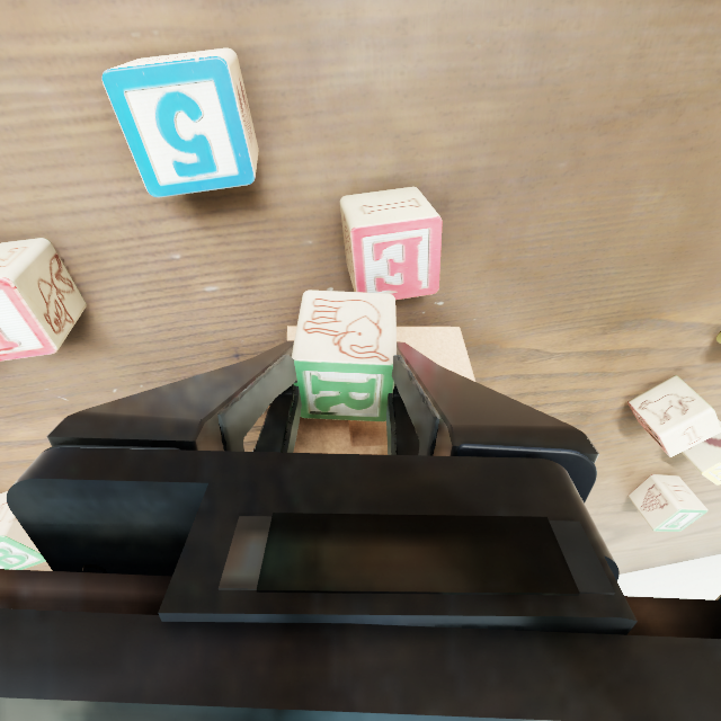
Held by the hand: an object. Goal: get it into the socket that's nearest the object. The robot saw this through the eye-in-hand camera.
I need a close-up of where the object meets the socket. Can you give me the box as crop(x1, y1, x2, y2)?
crop(220, 220, 560, 560)
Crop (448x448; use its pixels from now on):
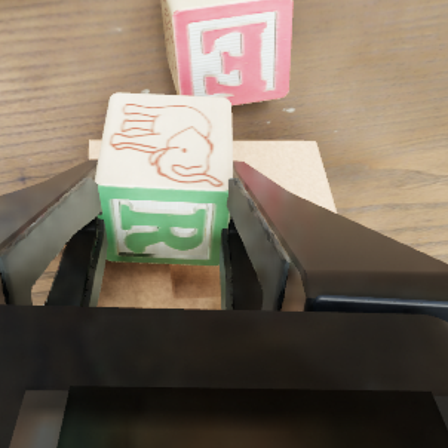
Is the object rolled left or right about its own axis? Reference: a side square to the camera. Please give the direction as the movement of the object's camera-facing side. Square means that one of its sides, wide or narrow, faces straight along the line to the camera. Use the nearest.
left
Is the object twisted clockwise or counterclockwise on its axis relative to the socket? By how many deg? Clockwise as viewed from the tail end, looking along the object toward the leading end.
clockwise, 9 deg
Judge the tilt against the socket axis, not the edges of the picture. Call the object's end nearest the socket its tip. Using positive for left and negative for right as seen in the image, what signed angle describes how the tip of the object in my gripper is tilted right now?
-9°
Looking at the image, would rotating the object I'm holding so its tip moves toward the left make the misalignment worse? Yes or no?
No
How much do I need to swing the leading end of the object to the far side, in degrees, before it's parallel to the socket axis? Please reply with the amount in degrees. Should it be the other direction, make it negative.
5
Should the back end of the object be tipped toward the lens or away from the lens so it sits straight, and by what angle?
Toward the lens, 5°
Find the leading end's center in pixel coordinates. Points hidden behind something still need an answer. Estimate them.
x=166, y=216
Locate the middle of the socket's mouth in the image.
x=221, y=244
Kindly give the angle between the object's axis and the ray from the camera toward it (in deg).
37 deg
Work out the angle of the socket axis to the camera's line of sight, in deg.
30 deg
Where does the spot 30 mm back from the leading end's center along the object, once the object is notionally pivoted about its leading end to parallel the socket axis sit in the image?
x=183, y=150
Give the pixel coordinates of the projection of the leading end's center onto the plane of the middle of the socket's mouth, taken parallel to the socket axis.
x=162, y=234
